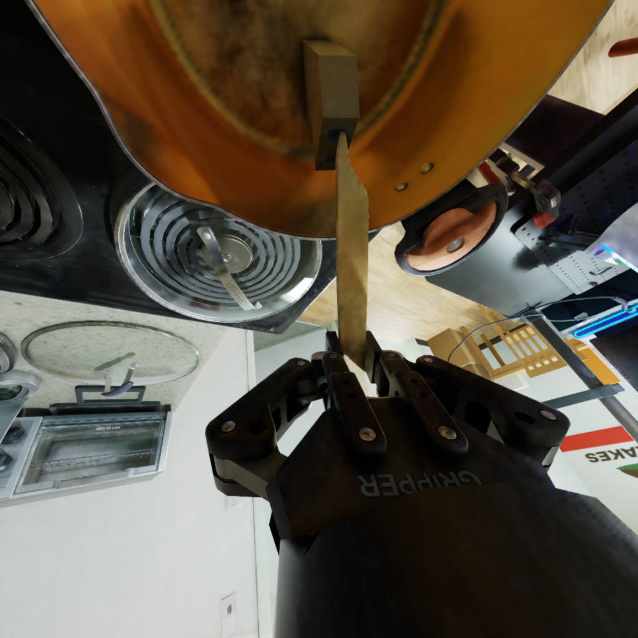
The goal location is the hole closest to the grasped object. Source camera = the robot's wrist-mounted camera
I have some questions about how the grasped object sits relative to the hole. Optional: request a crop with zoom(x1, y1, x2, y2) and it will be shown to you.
zoom(280, 100, 380, 200)
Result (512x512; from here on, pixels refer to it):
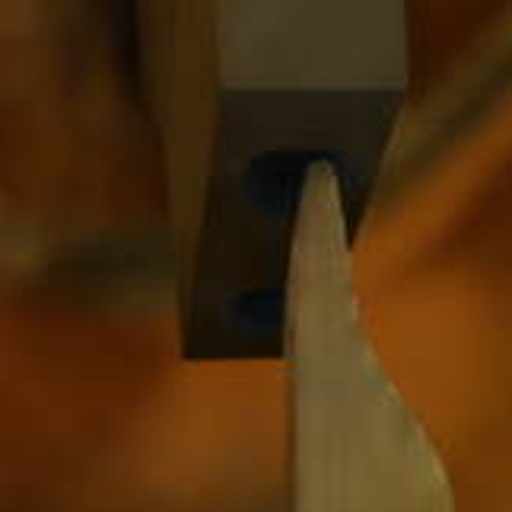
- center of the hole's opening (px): [292, 183]
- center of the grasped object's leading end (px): [319, 171]
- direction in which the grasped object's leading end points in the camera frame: [-0.01, -1.00, -0.01]
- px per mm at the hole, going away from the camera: 5.2
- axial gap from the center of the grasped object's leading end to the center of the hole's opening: 1 mm
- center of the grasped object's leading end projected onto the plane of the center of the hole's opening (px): [318, 160]
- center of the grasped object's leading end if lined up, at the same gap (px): [293, 194]
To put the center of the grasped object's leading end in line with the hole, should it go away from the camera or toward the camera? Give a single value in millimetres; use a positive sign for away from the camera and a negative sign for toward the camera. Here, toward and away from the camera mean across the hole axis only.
4
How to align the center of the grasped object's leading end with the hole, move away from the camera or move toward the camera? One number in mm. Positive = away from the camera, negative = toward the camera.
4
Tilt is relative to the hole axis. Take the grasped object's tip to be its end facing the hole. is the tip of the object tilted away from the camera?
yes
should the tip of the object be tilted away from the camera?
no
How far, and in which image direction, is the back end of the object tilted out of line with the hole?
3° to the left
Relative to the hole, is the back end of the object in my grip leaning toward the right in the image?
No
